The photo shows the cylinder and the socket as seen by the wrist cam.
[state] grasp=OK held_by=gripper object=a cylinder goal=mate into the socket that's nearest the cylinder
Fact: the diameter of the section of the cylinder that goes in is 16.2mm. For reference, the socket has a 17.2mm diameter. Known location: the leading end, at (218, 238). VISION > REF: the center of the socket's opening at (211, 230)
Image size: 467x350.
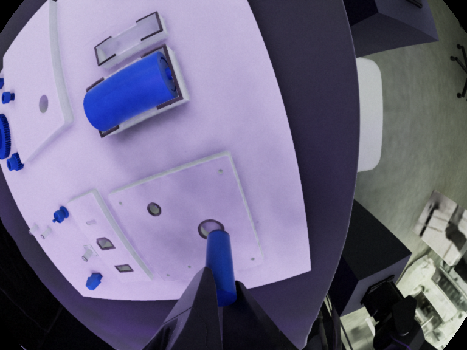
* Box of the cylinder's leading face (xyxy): [206, 228, 230, 246]
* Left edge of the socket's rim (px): (200, 229)
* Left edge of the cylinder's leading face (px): (206, 237)
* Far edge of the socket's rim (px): (210, 238)
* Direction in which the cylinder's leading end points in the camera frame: [-0.08, -0.33, 0.94]
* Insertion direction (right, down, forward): [-0.03, -0.35, 0.94]
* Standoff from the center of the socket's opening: 22.8 mm
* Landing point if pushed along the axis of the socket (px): (219, 219)
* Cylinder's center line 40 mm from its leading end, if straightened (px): (216, 285)
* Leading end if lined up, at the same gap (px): (209, 249)
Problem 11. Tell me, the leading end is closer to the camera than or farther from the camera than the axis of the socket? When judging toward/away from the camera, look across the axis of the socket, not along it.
Closer
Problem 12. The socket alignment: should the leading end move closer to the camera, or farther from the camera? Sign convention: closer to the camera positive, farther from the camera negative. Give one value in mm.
-11.1
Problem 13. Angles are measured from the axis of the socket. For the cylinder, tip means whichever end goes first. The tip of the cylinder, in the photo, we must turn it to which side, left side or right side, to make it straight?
right
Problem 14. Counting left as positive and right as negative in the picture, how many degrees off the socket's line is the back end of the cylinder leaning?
-2°
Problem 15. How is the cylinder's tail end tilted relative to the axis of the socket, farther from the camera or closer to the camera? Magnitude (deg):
Closer, 1°
